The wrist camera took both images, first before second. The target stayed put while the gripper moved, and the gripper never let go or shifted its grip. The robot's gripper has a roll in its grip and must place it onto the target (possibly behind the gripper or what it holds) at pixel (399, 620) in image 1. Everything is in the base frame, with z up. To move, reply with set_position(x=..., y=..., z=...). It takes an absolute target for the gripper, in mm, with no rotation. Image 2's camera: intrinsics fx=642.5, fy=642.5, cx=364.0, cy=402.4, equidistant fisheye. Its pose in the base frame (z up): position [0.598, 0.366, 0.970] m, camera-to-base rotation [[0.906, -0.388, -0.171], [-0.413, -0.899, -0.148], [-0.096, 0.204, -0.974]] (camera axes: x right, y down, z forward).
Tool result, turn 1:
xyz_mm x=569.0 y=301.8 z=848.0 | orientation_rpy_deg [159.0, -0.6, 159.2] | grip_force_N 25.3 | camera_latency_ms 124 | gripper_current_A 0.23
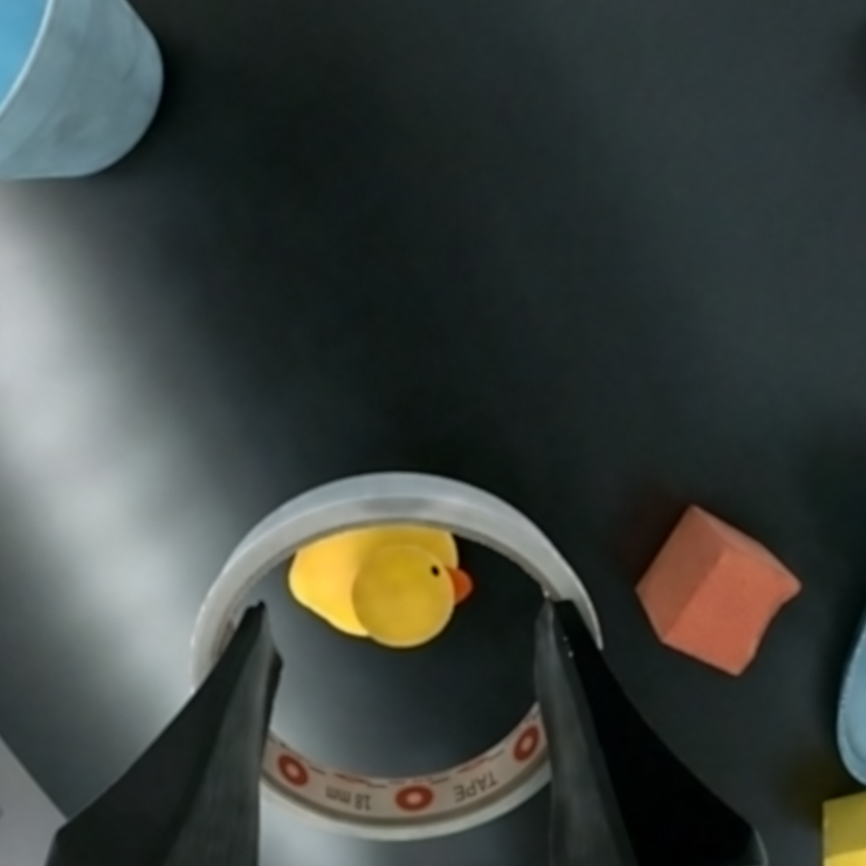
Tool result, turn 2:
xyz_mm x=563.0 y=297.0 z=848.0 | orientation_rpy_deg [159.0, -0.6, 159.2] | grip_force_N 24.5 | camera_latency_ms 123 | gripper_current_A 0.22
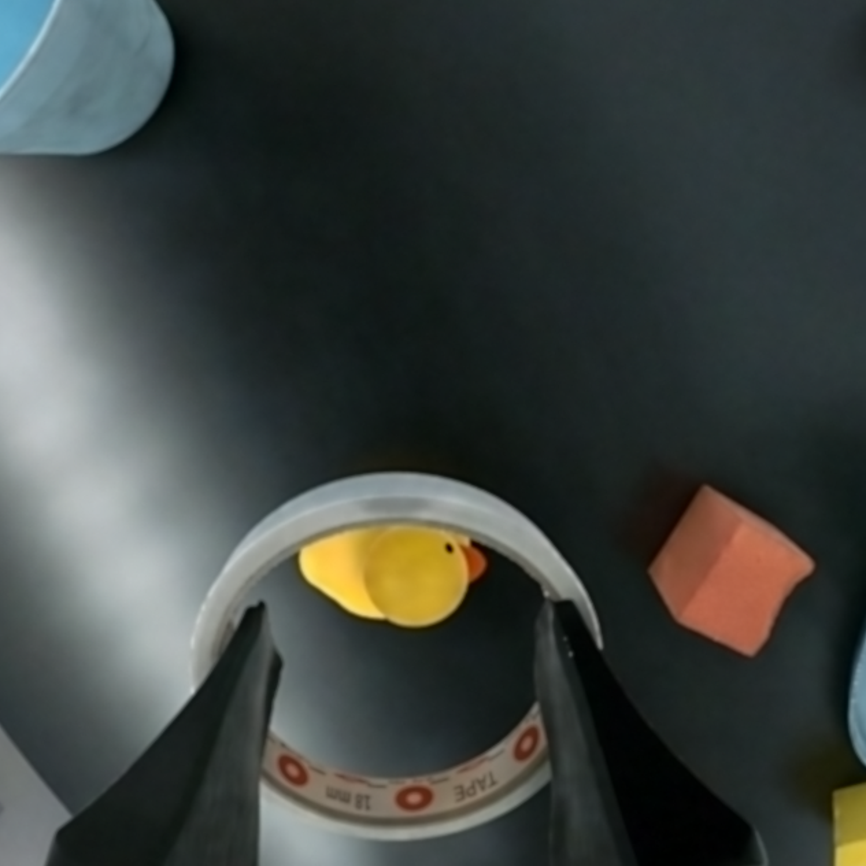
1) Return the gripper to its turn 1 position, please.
set_position(x=569.0, y=301.8, z=848.0)
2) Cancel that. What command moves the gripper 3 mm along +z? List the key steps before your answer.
Now at x=563.0 y=297.0 z=848.0
Move by x=0.0 y=0.0 z=3.0
x: 563.0 + 0.0 = 563.0
y: 297.0 + 0.0 = 297.0
z: 848.0 + 3.0 = 851.0
Answer: set_position(x=563.0, y=297.0, z=851.0)
